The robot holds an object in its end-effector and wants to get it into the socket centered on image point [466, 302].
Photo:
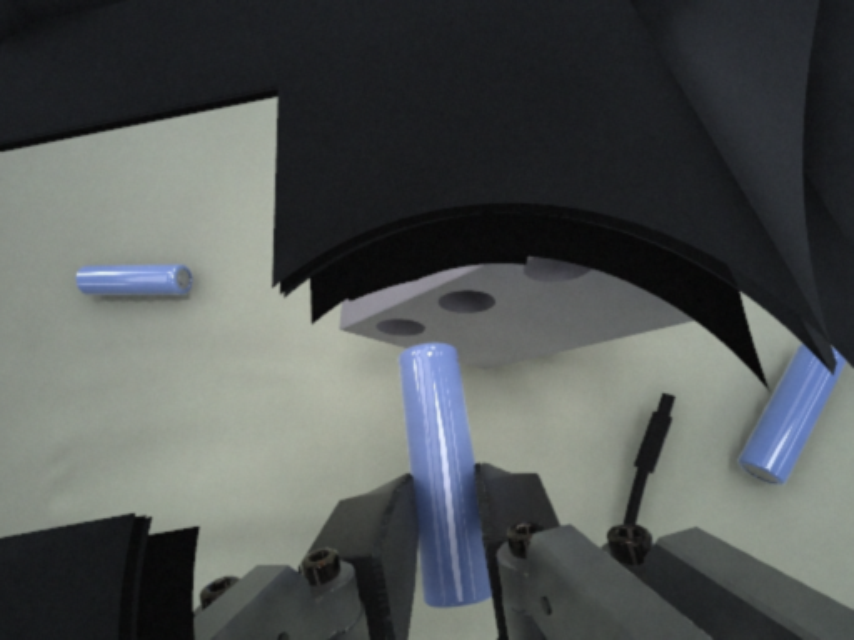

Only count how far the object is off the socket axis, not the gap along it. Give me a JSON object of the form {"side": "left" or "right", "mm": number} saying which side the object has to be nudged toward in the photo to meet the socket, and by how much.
{"side": "right", "mm": 12.4}
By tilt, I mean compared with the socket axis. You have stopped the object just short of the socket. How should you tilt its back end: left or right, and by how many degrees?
Left, 9°
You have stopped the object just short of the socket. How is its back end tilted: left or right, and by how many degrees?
Right, 9°
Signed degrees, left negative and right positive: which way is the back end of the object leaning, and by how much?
+9°
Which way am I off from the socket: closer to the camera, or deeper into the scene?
Closer to the camera.
